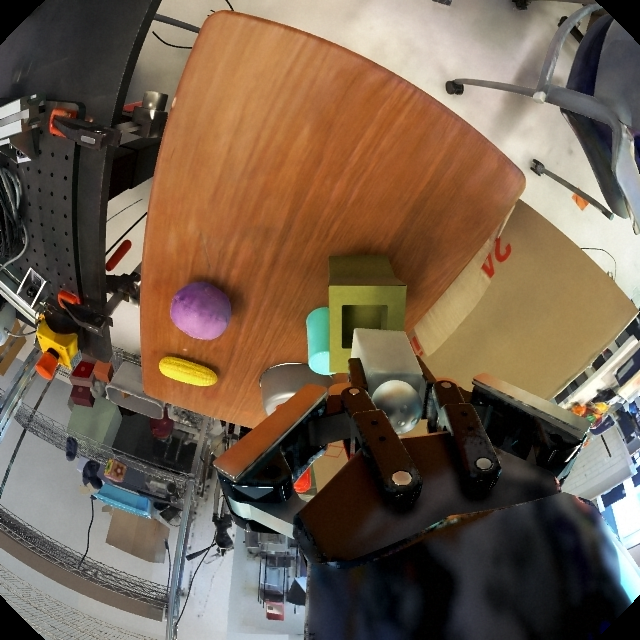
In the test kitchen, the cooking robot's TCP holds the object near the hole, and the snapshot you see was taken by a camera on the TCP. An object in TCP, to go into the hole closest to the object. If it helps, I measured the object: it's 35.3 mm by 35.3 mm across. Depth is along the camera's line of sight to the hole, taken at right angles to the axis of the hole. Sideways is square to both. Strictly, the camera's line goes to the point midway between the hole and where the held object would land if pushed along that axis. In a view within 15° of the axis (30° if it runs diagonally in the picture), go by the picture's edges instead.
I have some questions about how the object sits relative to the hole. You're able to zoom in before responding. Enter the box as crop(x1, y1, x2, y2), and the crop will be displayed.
crop(260, 260, 480, 480)
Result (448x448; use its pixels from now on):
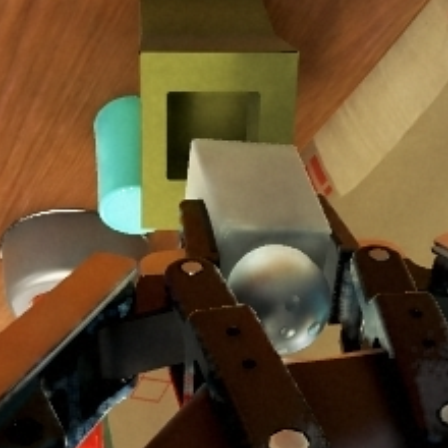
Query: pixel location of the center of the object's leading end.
(237, 190)
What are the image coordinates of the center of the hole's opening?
(212, 136)
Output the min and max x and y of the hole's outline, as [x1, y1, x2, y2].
[166, 91, 260, 180]
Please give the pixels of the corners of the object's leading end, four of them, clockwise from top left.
(191, 137), (296, 144), (279, 239), (180, 233)
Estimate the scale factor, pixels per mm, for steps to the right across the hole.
2.6
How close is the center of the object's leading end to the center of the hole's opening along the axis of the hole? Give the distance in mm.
35.7 mm
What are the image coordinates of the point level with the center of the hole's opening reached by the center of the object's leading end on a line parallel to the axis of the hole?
(225, 155)
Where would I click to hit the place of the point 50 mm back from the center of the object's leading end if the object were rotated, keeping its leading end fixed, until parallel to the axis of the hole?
(262, 265)
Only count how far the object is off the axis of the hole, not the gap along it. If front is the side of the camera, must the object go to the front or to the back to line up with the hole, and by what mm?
To the front, 8.9 mm.
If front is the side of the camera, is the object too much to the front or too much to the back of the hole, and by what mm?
Too much to the back, 8.9 mm.
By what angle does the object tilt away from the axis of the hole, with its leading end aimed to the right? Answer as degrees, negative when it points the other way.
-1
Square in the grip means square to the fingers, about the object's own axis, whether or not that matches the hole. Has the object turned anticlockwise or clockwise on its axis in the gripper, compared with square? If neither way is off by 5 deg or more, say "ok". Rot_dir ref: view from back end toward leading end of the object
Clockwise
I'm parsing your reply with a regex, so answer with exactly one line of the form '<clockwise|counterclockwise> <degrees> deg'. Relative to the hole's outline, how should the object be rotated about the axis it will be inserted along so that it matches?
counterclockwise 5 deg
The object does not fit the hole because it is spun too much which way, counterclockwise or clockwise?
clockwise
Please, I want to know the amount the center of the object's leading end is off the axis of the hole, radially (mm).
9.2 mm
